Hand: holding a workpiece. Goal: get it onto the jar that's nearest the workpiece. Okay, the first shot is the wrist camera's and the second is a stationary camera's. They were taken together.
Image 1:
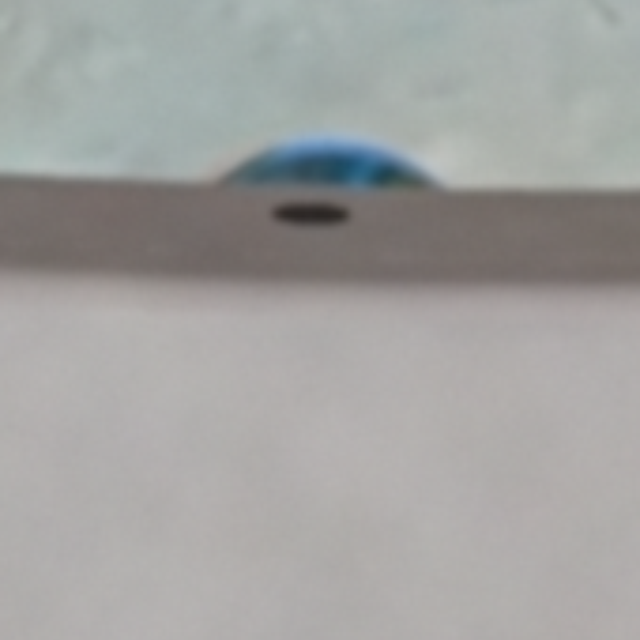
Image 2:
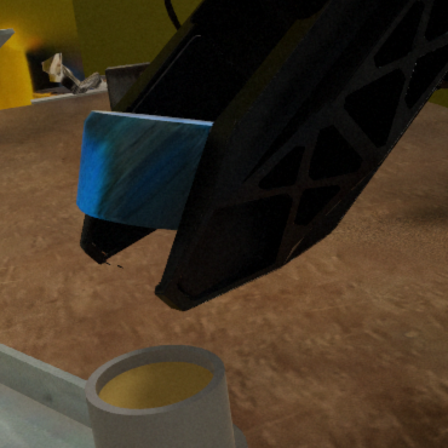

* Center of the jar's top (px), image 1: (284, 251)
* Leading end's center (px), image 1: (327, 304)
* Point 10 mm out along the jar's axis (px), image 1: (281, 239)
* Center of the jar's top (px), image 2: (154, 377)
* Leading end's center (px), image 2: (162, 215)
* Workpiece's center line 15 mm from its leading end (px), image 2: (170, 138)
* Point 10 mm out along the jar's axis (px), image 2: (147, 329)
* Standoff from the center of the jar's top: 29 mm
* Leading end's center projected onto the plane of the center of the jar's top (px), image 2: (183, 351)
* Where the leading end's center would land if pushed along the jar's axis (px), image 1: (329, 329)

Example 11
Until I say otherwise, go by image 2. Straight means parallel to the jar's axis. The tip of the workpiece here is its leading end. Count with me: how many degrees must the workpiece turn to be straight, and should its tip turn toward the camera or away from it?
8 degrees, away from the camera.

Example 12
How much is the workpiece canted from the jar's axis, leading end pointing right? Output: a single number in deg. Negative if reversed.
-14

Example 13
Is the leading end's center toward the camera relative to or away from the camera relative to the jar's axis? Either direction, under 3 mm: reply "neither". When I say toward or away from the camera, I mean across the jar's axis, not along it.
Away

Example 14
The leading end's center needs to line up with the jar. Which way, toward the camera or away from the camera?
Toward

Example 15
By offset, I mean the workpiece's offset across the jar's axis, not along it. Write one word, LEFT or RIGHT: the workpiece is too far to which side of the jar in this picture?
RIGHT

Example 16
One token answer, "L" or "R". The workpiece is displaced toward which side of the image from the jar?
R
